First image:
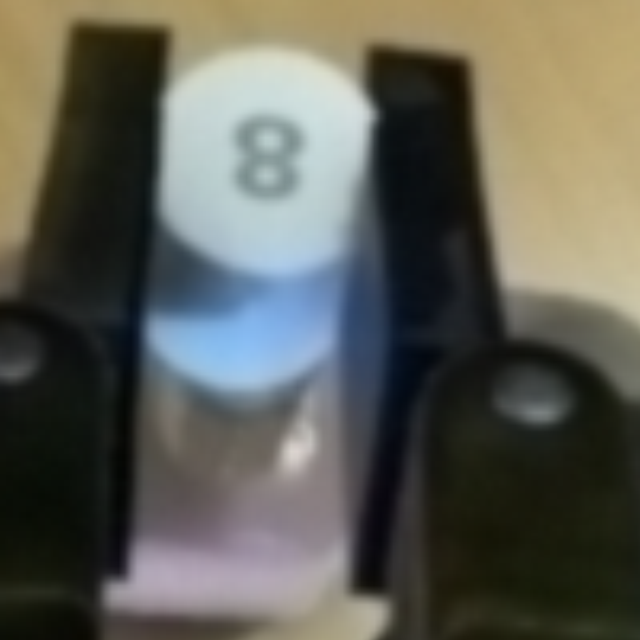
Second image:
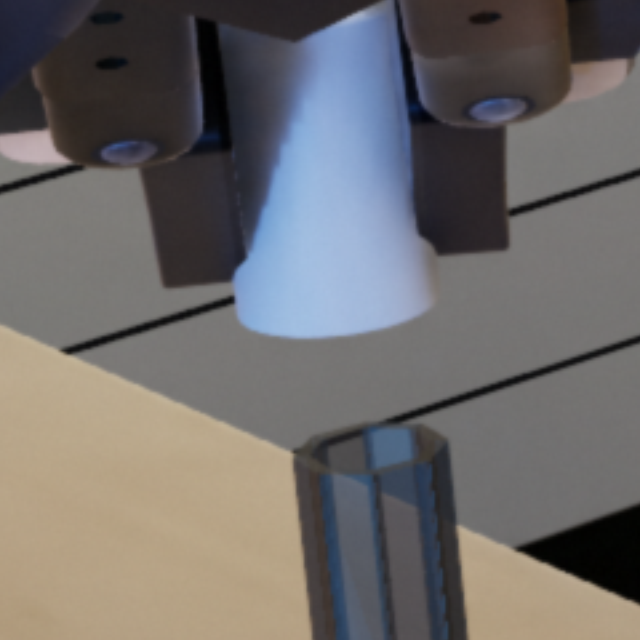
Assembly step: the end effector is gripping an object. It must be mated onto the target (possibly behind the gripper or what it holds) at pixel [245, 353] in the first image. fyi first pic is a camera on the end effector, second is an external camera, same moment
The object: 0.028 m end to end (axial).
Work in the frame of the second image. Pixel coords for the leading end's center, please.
(339, 305)
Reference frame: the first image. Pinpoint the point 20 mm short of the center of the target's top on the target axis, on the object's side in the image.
(263, 285)
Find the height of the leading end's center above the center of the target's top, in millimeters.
13
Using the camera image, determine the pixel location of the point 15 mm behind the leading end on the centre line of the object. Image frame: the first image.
(254, 221)
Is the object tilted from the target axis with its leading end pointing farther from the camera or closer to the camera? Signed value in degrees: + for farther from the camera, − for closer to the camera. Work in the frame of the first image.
-1
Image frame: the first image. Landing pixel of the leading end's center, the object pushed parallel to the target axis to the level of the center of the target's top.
(231, 328)
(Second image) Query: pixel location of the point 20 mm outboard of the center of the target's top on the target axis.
(346, 230)
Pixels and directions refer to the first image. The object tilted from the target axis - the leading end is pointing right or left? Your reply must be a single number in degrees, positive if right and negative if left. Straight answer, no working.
1
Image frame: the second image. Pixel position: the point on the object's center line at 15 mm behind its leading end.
(320, 139)
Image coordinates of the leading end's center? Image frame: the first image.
(241, 285)
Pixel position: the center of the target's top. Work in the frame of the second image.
(370, 447)
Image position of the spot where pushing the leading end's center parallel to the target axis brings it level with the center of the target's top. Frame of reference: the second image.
(354, 441)
